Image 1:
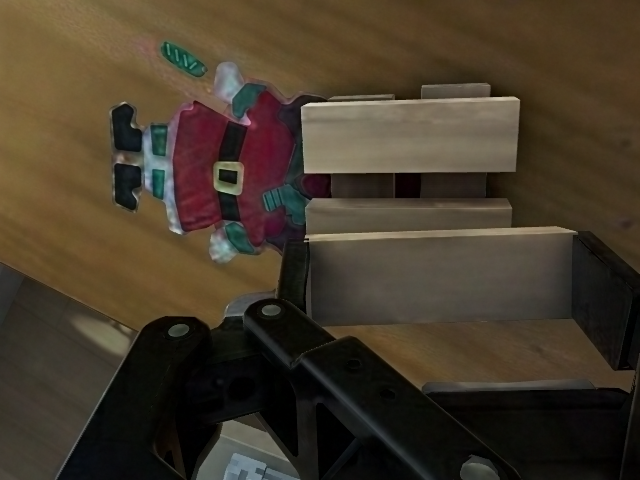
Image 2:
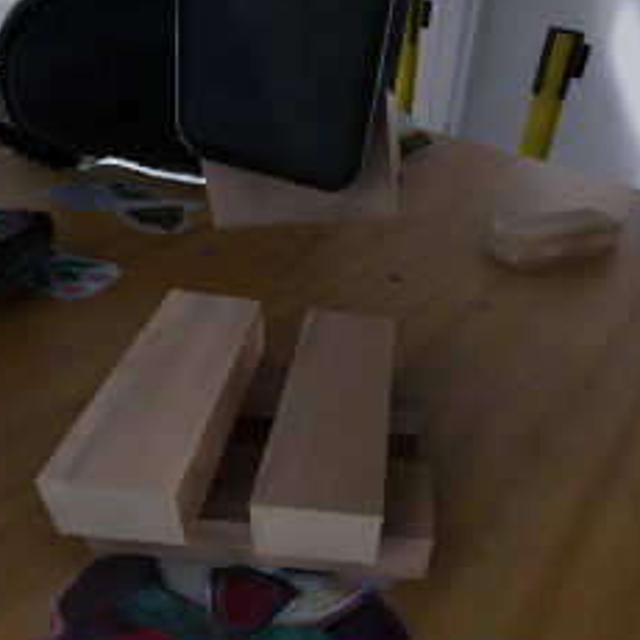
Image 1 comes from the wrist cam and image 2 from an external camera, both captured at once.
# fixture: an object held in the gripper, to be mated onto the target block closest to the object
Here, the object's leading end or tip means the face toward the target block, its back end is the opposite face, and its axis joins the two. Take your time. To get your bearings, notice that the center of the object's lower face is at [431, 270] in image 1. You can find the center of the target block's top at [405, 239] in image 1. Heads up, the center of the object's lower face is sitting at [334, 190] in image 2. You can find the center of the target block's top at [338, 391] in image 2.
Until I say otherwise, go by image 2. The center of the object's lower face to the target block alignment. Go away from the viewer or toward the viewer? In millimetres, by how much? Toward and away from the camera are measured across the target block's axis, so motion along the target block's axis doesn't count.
10 mm toward

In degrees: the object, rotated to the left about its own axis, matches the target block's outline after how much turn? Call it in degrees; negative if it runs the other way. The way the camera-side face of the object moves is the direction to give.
0.4

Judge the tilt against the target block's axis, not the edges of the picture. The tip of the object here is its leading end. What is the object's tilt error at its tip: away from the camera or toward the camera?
The tip is off by 11.4° toward the camera.

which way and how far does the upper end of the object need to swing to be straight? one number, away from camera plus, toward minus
-11.4°
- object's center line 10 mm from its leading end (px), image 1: [437, 277]
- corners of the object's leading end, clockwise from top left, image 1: [305, 234], [557, 226], [555, 306], [308, 314]
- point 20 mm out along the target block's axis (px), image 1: [402, 257]
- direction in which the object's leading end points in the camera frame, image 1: [0.01, -0.13, 0.99]
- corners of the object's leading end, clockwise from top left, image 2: [214, 228], [302, 175], [400, 169], [393, 218]
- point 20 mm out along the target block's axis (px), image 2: [342, 311]
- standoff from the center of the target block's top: 40 mm
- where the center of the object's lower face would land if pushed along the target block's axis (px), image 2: [327, 367]
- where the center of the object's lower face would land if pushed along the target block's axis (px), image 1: [430, 230]

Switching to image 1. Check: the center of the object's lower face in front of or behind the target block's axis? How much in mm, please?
4 mm in front

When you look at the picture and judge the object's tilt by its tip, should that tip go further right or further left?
The tip should go further right.

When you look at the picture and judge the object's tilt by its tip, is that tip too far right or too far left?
The tip is too far left.
